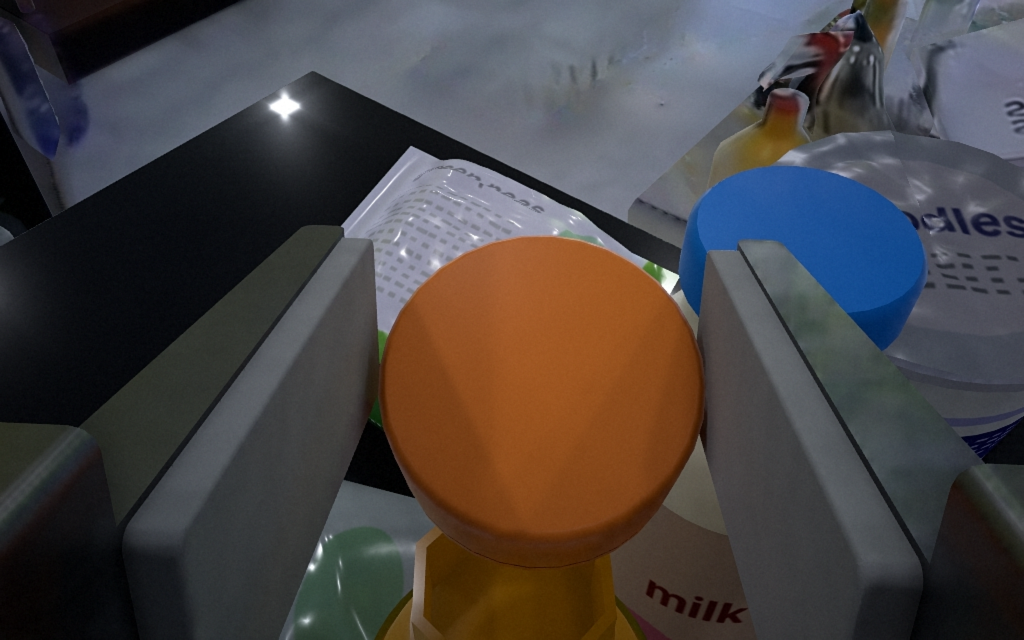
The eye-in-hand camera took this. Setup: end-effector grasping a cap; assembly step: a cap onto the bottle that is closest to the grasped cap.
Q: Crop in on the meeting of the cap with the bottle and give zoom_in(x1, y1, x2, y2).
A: zoom_in(250, 110, 780, 640)
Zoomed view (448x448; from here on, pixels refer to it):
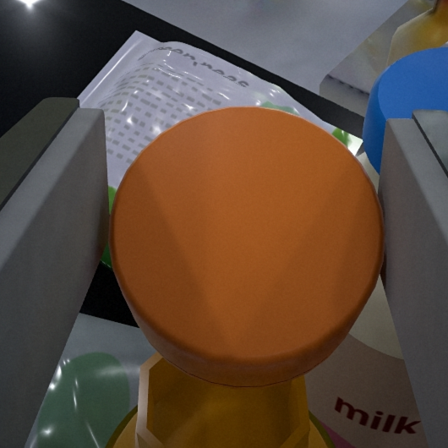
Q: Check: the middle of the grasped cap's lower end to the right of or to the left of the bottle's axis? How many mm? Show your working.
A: Lower end at (244, 267), bottle at (222, 396)
Gap along the axis ≈ 20.4 mm
Pushed straight on, it lands at (240, 343)
Its miss has a component of 15.4 px right
Scale that way ≈ 6.52 px/mm
Offset = 15.4 / 6.52 = 2.4 mm
Final answer: right, 2.4 mm
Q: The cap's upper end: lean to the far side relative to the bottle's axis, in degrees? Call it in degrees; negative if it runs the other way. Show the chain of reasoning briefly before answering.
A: If it were straight, the cap would be seen about 36° from end-on
It's seen about 17° from end-on
Its upper end leans 36 - 17 = 19° to the near side, so its lower end points to the far side
Final answer: -19
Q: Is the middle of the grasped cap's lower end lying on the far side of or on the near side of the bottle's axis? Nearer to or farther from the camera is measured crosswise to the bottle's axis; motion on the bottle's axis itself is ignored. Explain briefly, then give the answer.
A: Lower end at (244, 267), bottle at (222, 396)
Gap along the axis ≈ 20.4 mm
Pushed straight on, it lands at (240, 343)
Its miss has a component of 53.5 px to the far side
Scale that way ≈ 5.96 px/mm
Offset = 53.5 / 5.96 = 9.0 mm
Final answer: far side
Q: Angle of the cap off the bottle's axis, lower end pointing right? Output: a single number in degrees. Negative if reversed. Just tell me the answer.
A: 0
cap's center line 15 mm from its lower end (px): (246, 231)
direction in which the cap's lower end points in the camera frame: [0.02, 0.40, 0.92]
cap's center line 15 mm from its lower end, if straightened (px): (248, 195)
